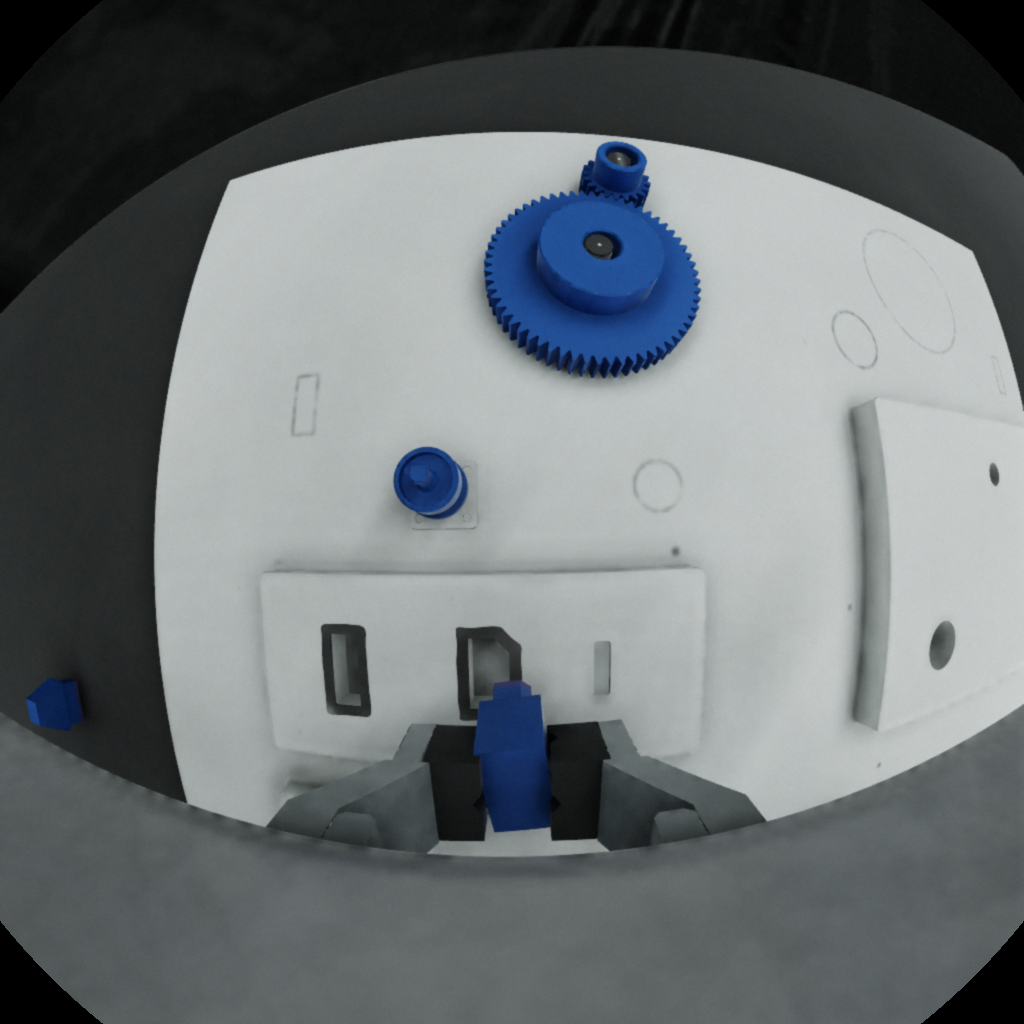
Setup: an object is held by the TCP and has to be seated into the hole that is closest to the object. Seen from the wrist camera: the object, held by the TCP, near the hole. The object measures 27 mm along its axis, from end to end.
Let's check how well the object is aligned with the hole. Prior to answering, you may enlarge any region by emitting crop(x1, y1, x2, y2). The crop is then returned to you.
crop(390, 600, 620, 830)
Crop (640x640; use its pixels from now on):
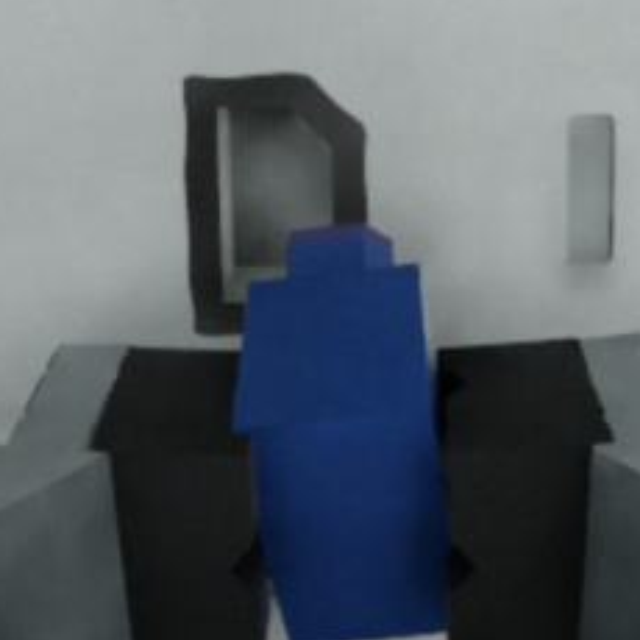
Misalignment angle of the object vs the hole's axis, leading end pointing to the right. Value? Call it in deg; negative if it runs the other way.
-1
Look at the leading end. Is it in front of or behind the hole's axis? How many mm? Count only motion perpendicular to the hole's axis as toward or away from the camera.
behind, 5.6 mm
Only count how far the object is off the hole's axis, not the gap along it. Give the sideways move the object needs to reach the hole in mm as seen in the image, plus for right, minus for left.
-7.4 mm
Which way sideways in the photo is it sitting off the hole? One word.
right
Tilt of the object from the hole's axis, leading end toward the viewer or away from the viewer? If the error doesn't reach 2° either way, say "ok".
toward
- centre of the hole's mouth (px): (275, 208)
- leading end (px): (354, 310)
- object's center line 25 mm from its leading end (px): (355, 521)
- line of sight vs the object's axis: 35°
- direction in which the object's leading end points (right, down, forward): [0.01, -0.17, 0.99]
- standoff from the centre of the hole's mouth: 8.8 mm
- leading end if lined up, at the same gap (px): (269, 238)
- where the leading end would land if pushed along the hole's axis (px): (354, 276)
